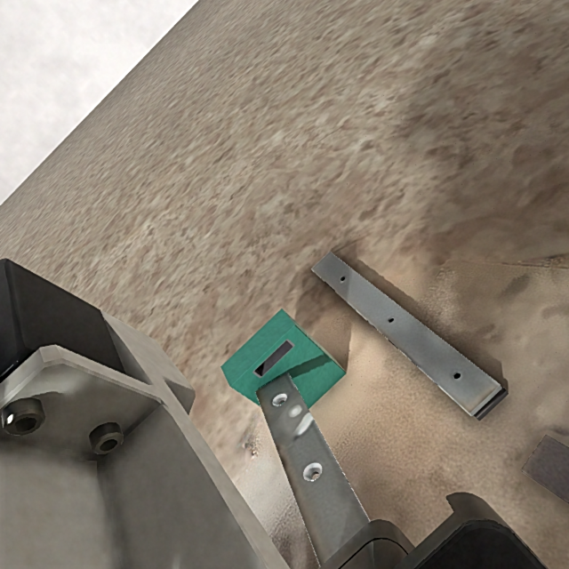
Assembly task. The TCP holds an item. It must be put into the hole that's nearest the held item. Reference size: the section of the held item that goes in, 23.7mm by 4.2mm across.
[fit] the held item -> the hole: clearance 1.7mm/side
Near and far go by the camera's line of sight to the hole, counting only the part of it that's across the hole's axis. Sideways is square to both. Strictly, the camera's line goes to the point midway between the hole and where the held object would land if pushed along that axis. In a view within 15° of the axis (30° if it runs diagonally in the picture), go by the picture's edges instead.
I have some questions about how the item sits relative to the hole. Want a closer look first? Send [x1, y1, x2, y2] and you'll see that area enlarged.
[170, 310, 410, 550]
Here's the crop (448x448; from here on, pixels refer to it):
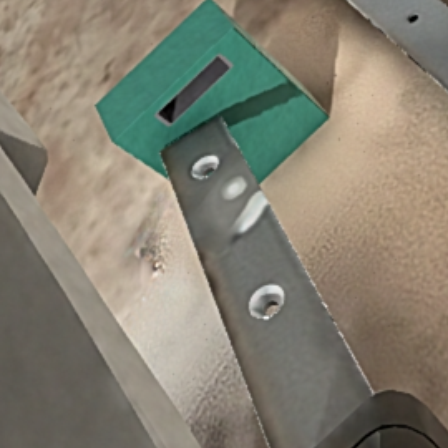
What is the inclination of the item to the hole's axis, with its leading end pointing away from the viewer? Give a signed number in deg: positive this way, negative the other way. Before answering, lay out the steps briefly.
If it were straight, the item would be seen about 46° from end-on
It's seen about 33° from end-on
Its back end leans 46 - 33 = 13° toward the viewer, so its leading end points away from the viewer
=> 13
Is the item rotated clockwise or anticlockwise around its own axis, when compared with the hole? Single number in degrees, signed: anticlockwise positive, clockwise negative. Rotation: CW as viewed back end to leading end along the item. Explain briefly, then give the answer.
Across its leading end, its midline runs from (161, 155) to (223, 119)
Matched to the hole, that would run from (166, 161) to (217, 113)
So it's rolled about 15° clockwise
=> -15
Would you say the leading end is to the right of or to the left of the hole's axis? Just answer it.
Left
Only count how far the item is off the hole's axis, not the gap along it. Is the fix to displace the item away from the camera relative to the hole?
No
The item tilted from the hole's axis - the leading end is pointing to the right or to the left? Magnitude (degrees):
Right, 3 deg
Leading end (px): (192, 137)
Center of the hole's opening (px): (194, 90)
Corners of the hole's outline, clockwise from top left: (157, 113), (217, 56), (230, 67), (171, 124)
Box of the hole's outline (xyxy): [157, 56, 230, 124]
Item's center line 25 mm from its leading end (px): (211, 178)
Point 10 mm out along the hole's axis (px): (206, 108)
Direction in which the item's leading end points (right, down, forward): [-0.26, -0.29, 0.92]
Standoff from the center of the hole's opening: 2.6 mm
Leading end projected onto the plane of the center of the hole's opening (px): (189, 132)
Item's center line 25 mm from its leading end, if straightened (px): (222, 188)
